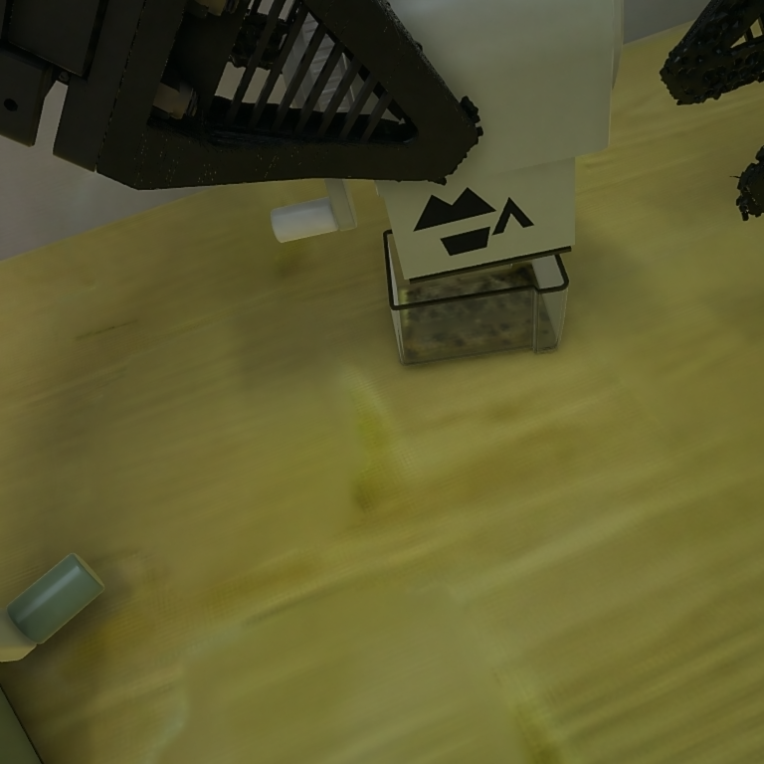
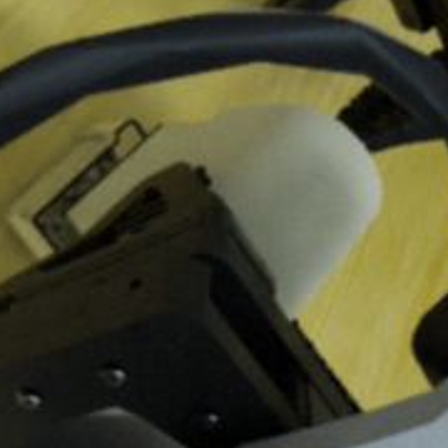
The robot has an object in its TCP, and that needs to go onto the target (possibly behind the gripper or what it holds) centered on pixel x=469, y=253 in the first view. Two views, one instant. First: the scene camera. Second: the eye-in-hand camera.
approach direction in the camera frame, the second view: [-0.56, 0.10, 0.82]

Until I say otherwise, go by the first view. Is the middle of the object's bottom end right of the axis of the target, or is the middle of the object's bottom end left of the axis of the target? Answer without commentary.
right

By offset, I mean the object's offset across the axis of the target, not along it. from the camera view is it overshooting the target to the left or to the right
to the right

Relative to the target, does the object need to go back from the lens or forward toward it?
Back from the lens, 3 mm.

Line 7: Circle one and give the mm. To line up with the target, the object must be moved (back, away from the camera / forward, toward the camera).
Back, away from the camera, 3 mm

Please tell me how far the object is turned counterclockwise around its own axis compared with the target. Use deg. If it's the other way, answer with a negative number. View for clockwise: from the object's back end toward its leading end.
0
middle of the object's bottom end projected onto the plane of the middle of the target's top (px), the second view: (128, 214)
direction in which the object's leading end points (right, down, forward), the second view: [-0.53, 0.08, 0.85]
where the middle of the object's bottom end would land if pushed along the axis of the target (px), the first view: (479, 259)
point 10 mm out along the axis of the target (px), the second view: (132, 214)
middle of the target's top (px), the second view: (118, 212)
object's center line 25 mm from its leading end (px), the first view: (466, 146)
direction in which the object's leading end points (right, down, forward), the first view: [0.21, 0.64, 0.73]
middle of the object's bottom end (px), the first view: (476, 219)
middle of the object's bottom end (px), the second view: (152, 218)

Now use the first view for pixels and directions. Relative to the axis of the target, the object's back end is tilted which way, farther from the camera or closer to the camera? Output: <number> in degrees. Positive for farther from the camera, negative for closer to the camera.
0

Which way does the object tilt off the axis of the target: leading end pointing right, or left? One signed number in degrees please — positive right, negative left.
3
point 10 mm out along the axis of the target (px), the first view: (467, 229)
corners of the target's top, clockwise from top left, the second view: (25, 214), (134, 114), (197, 208), (101, 310)
